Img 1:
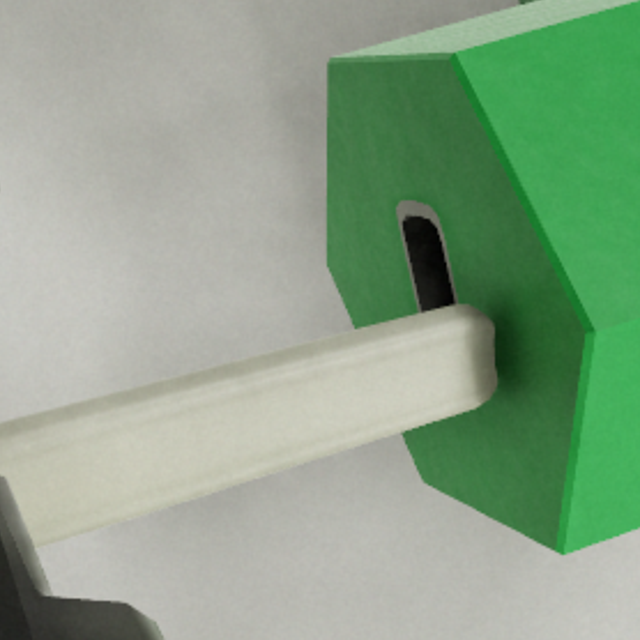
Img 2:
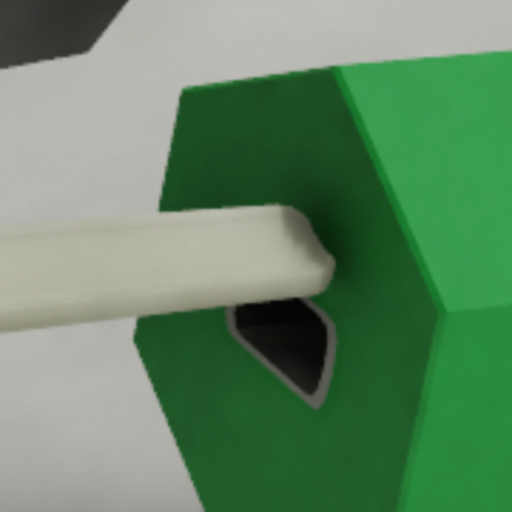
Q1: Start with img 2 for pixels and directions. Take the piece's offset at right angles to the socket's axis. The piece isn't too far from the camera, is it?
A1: No, it isn't.
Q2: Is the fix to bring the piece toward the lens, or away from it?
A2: Away from the lens, 9 mm.
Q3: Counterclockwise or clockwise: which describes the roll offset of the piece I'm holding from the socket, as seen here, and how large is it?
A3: Clockwise, 16°.
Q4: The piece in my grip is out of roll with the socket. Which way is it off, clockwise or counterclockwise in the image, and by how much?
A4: Clockwise, by 16°.
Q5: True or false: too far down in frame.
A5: False
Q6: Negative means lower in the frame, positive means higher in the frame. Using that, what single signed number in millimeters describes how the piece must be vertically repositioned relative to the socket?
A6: -7 mm
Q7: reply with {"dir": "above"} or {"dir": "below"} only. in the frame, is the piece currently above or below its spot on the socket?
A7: {"dir": "above"}
